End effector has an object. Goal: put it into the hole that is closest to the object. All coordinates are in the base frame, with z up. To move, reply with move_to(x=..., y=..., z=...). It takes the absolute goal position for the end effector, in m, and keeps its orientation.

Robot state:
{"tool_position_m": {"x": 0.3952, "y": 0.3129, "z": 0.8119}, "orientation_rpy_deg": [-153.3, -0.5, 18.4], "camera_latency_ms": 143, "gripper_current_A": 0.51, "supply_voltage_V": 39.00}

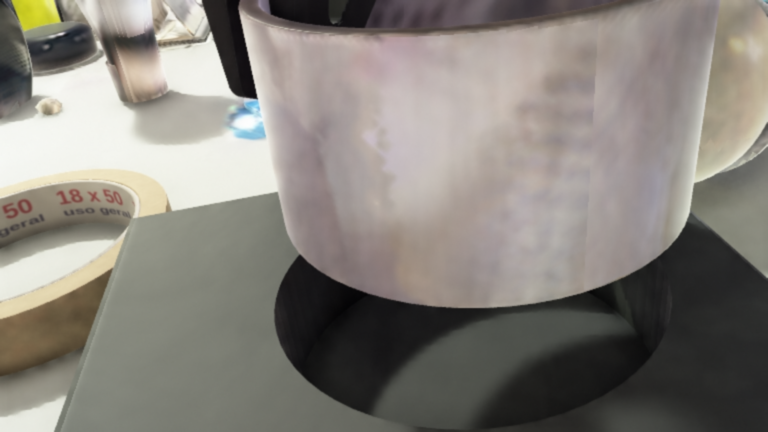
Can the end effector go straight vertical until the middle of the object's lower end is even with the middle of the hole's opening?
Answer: move_to(x=0.3952, y=0.3129, z=0.7937)
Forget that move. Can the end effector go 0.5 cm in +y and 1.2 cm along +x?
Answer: move_to(x=0.4072, y=0.3179, z=0.8119)
